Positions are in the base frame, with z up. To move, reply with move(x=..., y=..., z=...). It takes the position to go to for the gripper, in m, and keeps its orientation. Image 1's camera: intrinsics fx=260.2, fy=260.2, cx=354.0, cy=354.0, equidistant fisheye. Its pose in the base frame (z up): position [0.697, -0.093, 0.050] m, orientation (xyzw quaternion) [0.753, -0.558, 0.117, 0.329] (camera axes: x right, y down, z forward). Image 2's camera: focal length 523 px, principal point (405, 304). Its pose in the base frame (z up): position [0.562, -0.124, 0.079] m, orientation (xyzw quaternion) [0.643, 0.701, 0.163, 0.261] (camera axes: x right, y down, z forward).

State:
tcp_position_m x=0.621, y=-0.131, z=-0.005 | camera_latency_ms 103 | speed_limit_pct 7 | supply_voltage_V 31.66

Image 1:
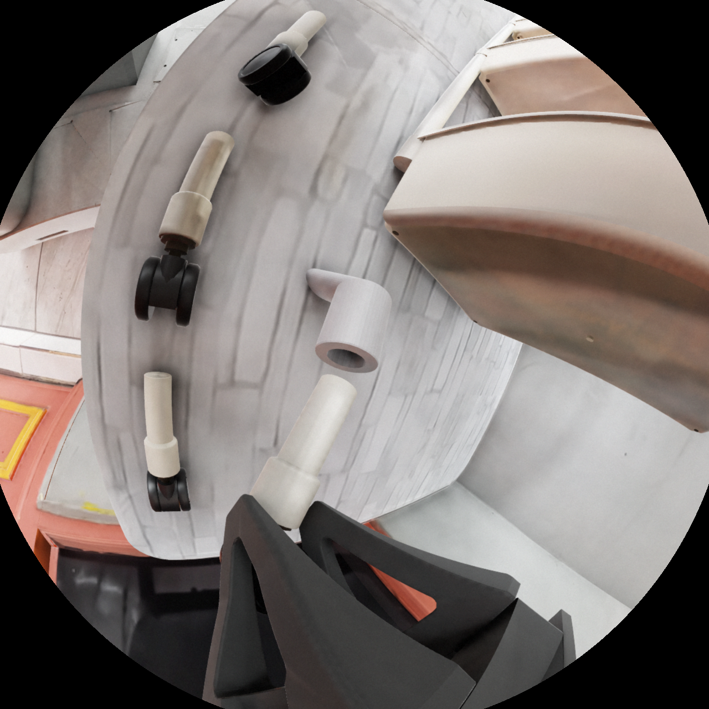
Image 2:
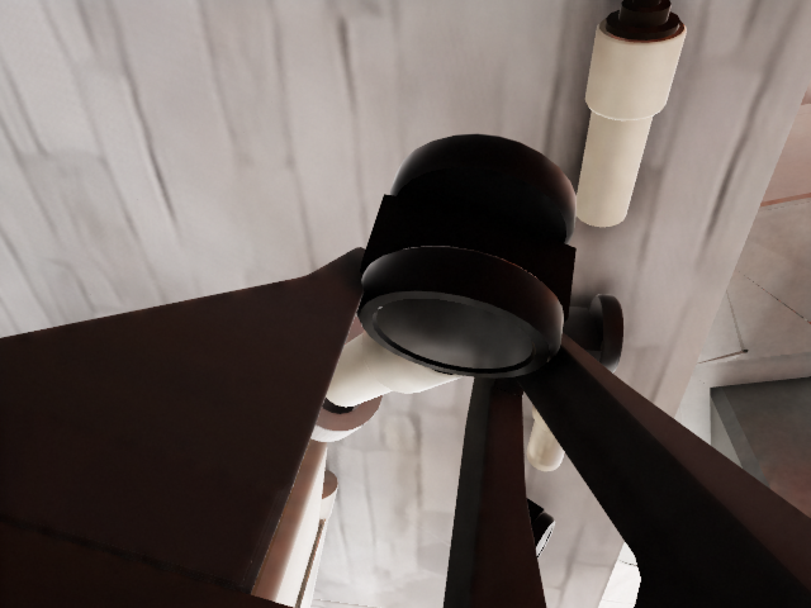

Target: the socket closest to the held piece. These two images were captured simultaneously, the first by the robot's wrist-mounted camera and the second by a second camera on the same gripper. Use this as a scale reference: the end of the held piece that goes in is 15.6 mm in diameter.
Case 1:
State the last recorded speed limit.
7%
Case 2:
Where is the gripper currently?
x=0.621, y=-0.131, z=-0.005
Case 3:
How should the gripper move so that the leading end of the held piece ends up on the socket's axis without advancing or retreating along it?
move(x=0.621, y=-0.131, z=-0.005)
